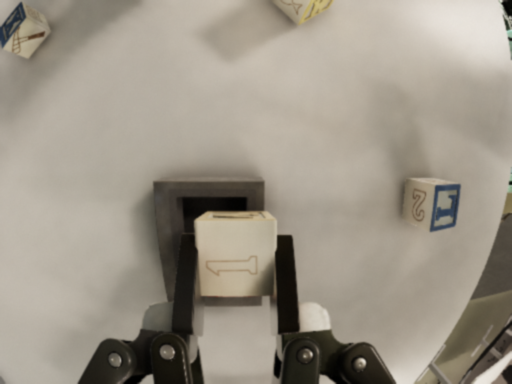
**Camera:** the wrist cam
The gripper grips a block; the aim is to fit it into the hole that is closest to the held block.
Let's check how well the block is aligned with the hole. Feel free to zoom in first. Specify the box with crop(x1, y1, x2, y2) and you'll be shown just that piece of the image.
crop(150, 140, 340, 330)
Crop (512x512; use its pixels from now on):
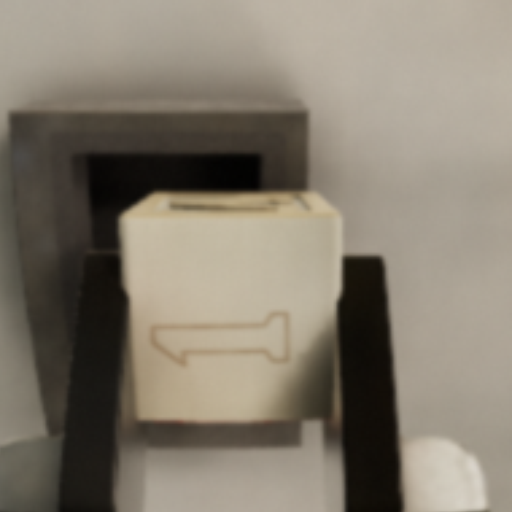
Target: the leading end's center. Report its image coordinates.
[235, 274]
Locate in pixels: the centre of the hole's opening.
[168, 246]
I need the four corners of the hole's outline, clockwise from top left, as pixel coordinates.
[70, 152], [263, 152], [263, 331], [85, 329]
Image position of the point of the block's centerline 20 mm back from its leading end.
[233, 304]
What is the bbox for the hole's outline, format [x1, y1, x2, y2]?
[70, 152, 263, 331]
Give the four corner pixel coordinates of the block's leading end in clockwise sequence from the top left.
[150, 192], [317, 190], [317, 350], [157, 352]
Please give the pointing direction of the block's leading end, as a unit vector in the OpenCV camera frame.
[-0.06, -0.02, 1.00]
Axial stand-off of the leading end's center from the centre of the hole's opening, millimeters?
5.2 mm
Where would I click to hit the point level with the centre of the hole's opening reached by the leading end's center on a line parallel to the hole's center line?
[235, 264]
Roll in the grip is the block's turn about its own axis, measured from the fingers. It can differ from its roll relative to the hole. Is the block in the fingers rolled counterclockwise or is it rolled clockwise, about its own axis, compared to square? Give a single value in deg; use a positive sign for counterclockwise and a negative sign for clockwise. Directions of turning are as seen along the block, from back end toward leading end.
1
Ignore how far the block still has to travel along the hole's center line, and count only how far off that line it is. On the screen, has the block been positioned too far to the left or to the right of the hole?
It has been positioned too far to the right.
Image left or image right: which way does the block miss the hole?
Image right
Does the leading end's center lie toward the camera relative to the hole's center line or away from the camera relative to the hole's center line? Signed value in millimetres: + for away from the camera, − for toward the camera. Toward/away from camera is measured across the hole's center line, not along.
1.7
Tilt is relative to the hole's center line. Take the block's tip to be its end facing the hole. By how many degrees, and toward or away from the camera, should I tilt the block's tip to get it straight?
9 degrees, toward the camera.
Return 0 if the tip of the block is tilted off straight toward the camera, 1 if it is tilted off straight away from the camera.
1
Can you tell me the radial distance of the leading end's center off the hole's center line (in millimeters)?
13.0 mm
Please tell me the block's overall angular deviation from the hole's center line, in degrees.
9°
